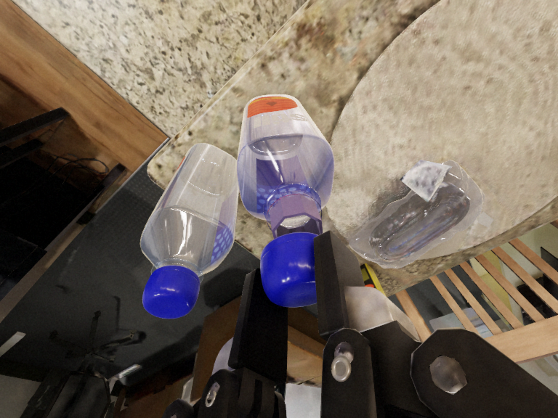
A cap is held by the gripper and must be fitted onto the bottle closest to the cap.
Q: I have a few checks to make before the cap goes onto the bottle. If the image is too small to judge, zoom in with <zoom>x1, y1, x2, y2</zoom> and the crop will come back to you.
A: <zoom>220, 180, 380, 340</zoom>
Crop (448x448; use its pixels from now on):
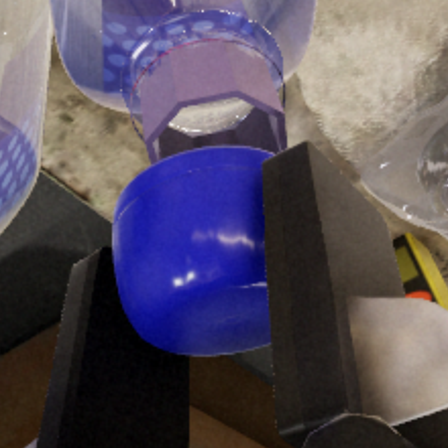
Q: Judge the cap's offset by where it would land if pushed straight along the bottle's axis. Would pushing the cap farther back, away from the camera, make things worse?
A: No
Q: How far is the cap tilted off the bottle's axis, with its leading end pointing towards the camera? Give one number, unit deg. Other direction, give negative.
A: 10.5
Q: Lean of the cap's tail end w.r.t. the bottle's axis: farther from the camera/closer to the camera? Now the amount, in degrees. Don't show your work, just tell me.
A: 10.5° farther
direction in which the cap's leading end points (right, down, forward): [-0.12, -0.73, 0.68]
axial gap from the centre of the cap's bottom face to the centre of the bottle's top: 12 mm
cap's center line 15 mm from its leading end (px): (225, 286)
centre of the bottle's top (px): (218, 149)
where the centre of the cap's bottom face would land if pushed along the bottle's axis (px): (198, 148)
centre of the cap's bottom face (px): (208, 200)
